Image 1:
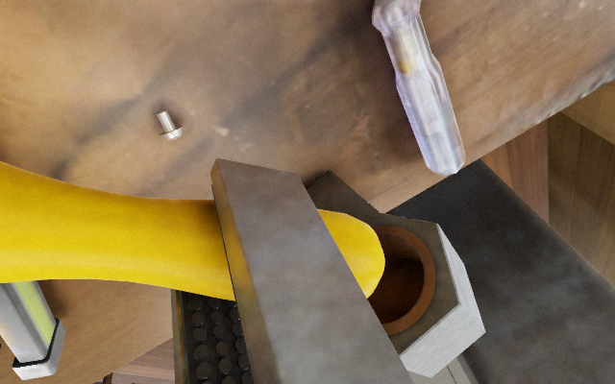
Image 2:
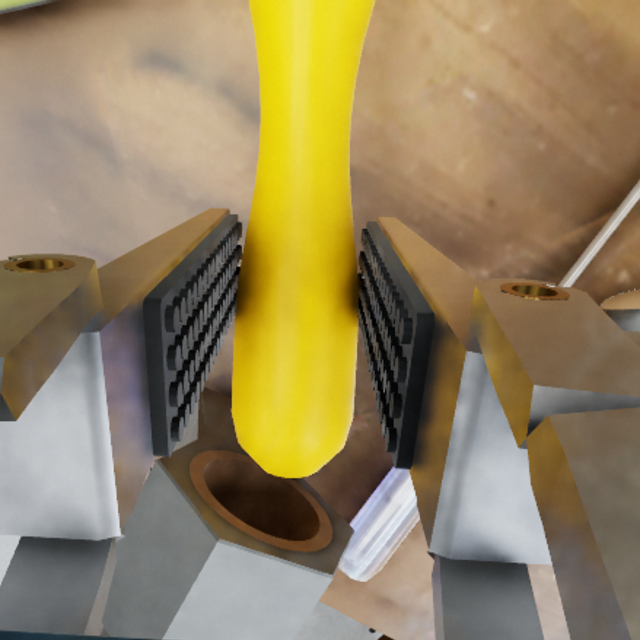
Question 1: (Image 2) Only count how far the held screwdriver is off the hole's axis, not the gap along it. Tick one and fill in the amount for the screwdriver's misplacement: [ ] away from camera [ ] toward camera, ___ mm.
Away from camera, 0.8 mm
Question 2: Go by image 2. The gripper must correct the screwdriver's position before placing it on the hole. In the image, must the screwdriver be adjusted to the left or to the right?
To the left
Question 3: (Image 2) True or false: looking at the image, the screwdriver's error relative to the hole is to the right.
True
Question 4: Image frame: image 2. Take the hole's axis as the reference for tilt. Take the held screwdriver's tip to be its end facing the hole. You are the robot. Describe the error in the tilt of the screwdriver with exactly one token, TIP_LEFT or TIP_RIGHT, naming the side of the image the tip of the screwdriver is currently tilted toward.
TIP_RIGHT
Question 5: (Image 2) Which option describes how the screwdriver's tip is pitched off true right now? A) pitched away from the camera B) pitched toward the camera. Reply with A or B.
A
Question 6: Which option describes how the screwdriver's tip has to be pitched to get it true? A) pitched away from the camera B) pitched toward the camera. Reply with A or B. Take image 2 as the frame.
B
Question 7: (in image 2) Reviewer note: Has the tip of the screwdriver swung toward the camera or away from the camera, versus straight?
The tip has swung 6° away from the camera.
